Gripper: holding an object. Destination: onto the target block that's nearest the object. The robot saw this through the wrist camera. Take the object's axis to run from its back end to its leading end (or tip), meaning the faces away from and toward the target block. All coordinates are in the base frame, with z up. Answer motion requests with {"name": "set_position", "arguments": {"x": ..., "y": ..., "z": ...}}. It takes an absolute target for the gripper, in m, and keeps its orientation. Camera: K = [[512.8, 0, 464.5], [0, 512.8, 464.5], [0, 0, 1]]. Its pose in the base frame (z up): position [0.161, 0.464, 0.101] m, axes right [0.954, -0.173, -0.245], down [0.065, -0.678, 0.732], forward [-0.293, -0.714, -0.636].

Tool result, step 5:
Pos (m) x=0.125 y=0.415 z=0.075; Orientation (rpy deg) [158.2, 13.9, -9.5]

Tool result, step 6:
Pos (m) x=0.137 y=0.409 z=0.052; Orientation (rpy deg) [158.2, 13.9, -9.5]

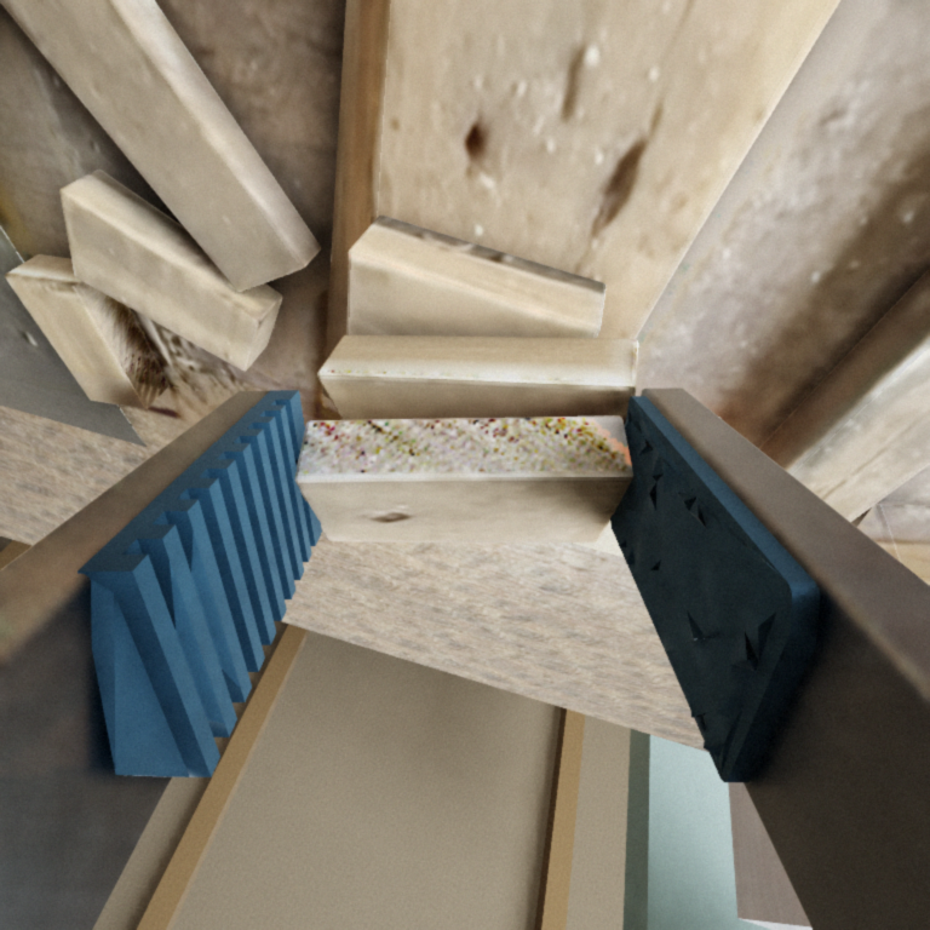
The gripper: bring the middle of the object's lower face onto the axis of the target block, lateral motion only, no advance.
{"name": "set_position", "arguments": {"x": 0.137, "y": 0.408, "z": 0.052}}
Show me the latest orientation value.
[158.2, 13.9, -9.5]
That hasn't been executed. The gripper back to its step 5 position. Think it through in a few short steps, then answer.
Now at x=0.137 y=0.409 z=0.052
Move by x=-0.012 y=0.006 z=0.023
x: 0.137 - 0.012 = 0.125
y: 0.409 + 0.006 = 0.415
z: 0.052 + 0.023 = 0.075
Answer: {"name": "set_position", "arguments": {"x": 0.125, "y": 0.415, "z": 0.075}}
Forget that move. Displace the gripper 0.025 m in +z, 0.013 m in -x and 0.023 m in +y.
{"name": "set_position", "arguments": {"x": 0.124, "y": 0.432, "z": 0.077}}
